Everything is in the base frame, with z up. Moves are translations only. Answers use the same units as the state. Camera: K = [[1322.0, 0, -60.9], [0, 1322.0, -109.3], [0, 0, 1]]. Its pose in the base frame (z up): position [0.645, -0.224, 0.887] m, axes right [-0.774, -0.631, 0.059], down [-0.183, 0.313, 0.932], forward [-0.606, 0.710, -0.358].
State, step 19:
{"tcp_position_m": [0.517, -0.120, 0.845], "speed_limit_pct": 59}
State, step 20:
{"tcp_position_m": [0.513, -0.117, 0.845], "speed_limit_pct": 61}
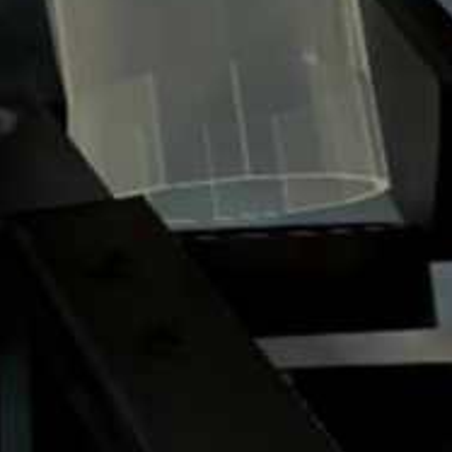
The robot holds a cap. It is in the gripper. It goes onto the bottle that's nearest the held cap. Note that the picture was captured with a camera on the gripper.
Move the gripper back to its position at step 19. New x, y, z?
[0.517, -0.120, 0.845]
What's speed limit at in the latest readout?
61%
